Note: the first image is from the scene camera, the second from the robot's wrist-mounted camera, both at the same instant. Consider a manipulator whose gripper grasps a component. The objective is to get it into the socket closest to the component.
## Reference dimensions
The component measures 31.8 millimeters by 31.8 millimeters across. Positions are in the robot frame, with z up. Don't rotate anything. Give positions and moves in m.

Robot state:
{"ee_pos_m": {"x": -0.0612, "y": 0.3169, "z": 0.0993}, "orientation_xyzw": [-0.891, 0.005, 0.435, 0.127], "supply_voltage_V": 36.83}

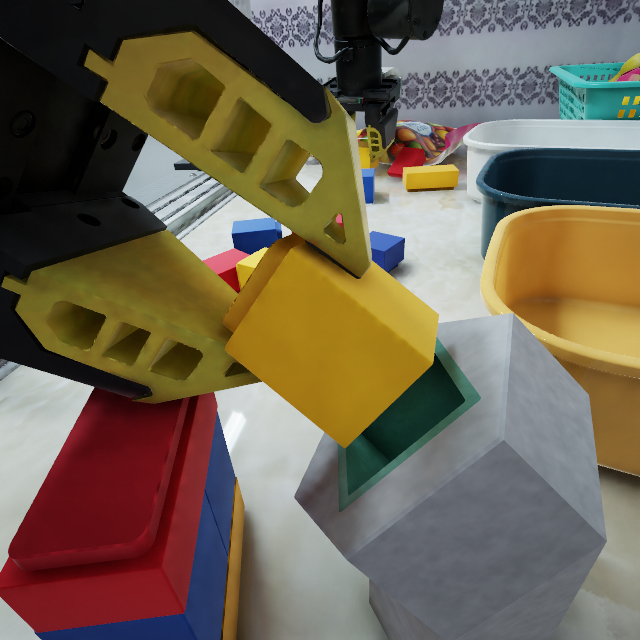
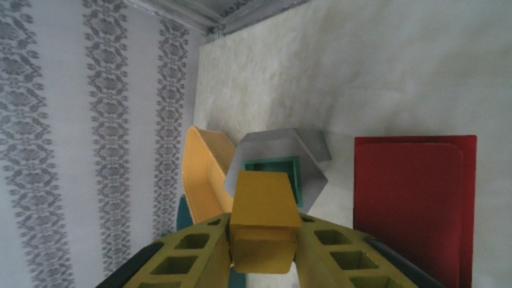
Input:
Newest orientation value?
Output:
[-0.891, 0.005, 0.435, 0.127]
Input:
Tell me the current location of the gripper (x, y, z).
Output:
{"x": -0.0612, "y": 0.3169, "z": 0.0993}
